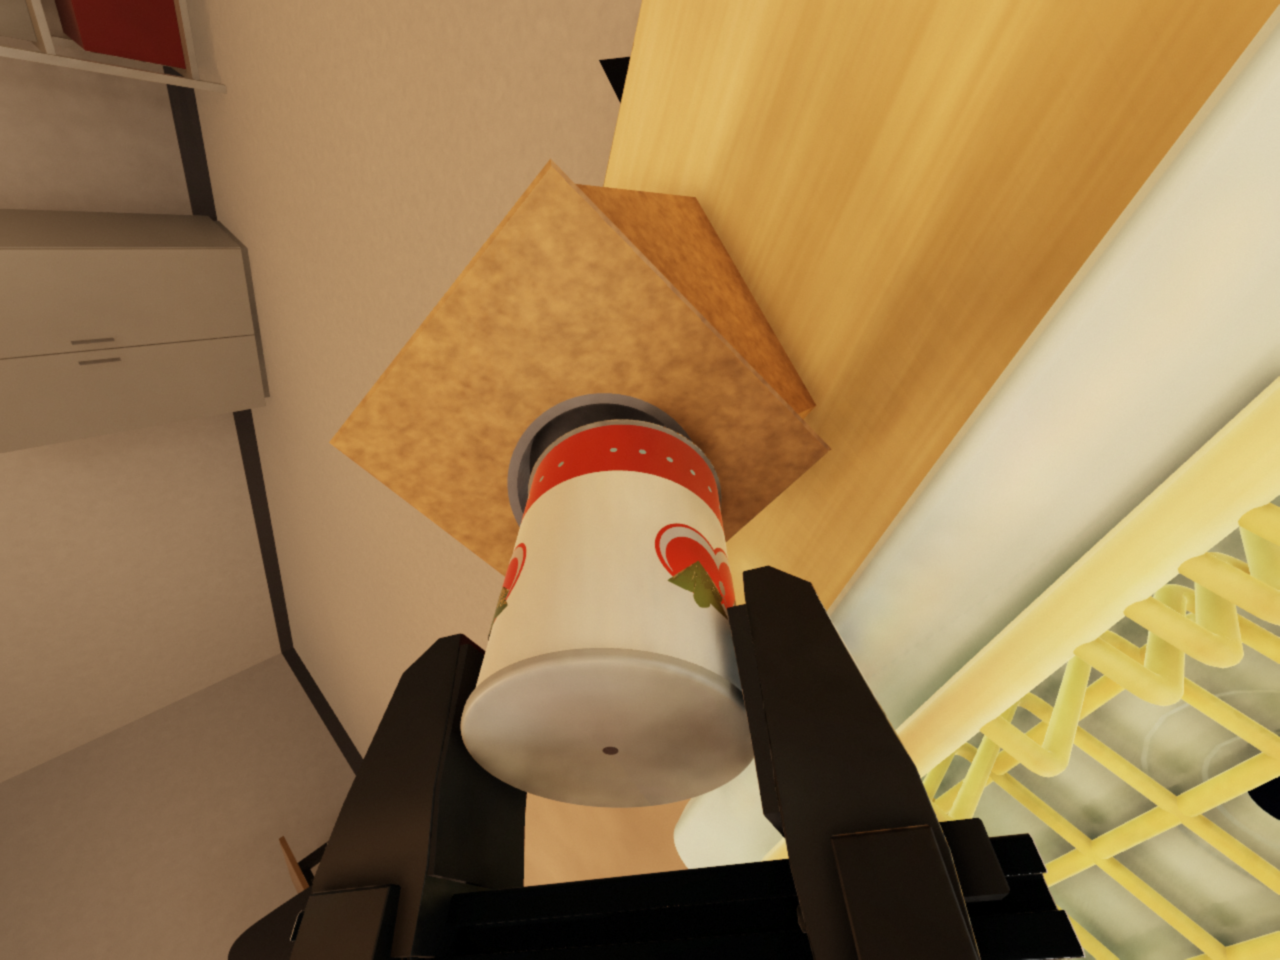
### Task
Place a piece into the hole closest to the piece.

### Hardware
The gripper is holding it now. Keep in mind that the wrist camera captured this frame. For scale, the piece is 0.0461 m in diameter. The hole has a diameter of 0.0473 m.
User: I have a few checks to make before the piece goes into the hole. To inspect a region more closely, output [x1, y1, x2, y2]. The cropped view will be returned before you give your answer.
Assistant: [370, 310, 990, 930]
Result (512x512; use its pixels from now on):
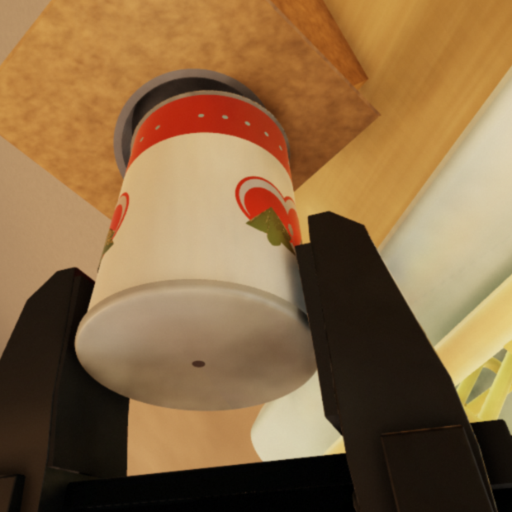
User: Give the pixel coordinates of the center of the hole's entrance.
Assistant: (195, 149)
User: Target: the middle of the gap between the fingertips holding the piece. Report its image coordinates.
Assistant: (203, 269)
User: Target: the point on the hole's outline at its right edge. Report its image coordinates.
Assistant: (267, 157)
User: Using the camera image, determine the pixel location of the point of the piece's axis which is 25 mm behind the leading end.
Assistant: (206, 223)
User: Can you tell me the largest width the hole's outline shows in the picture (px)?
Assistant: 147 px
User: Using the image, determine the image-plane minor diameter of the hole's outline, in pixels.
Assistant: 135 px
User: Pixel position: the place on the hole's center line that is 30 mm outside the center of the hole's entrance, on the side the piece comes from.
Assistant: (188, 192)
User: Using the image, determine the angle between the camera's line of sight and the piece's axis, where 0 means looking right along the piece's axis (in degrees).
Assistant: 40°
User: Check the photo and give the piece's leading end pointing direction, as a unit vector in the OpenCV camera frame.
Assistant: [0.02, -0.62, 0.79]
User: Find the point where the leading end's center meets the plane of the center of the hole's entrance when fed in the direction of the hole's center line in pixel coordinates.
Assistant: (211, 140)
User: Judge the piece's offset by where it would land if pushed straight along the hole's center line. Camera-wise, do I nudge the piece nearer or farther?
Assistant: farther
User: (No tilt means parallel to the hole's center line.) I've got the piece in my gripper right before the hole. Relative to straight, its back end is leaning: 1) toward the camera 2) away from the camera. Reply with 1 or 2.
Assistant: 2
